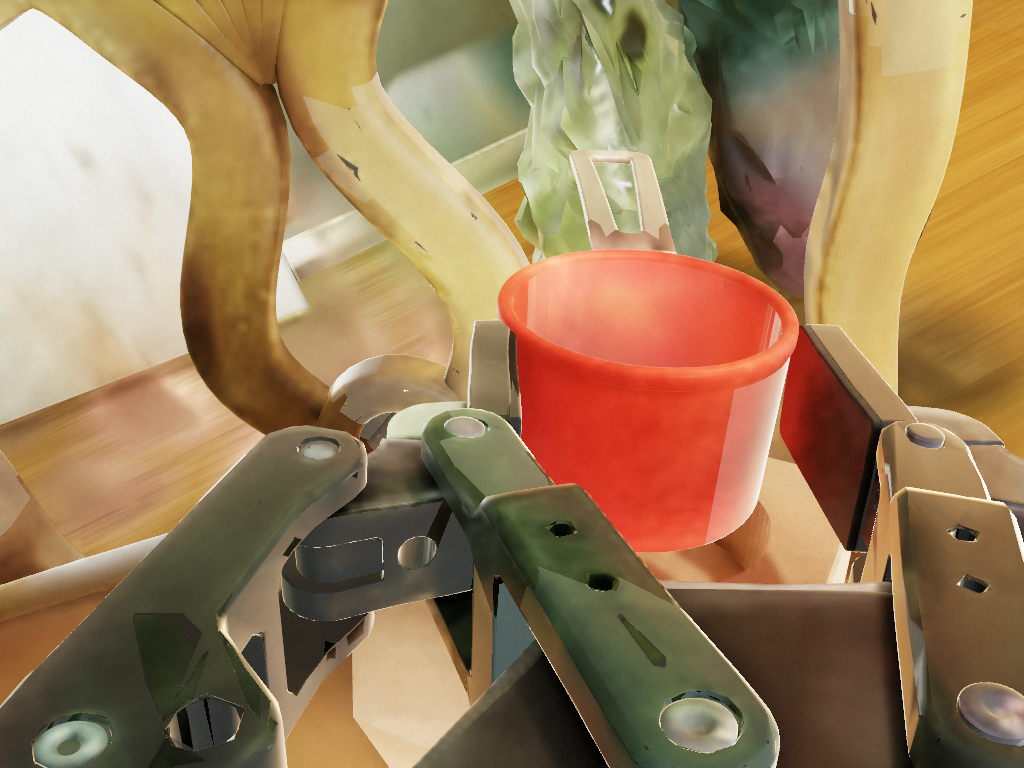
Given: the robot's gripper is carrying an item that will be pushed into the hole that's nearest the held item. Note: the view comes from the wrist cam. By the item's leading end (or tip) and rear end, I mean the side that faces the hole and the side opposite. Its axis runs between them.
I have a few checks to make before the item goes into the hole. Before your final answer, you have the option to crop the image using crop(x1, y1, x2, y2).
crop(410, 250, 870, 710)
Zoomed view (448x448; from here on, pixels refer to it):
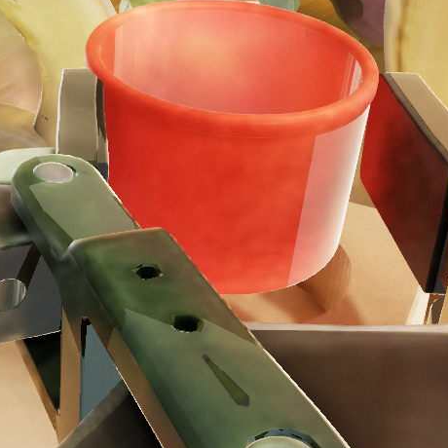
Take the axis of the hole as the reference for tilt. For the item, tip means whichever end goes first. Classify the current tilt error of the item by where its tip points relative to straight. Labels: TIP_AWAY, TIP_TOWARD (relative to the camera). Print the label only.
TIP_AWAY
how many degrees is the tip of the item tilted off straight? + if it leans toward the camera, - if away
-6°
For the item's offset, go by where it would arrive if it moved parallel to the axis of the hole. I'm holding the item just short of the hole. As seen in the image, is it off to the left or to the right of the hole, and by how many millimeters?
To the left, 2 mm
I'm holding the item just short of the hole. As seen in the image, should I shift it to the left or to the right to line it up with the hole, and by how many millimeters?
To the right, 2 mm
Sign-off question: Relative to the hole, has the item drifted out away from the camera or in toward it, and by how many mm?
Out away from the camera, 2 mm
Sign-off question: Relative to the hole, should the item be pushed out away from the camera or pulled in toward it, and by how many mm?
In toward the camera, 2 mm
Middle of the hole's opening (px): [219, 252]
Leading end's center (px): [211, 217]
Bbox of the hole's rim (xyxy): [90, 192, 352, 328]
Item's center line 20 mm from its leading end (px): [221, 127]
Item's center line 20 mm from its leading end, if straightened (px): [221, 123]
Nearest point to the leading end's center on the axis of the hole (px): [222, 224]
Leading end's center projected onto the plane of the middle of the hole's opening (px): [207, 245]
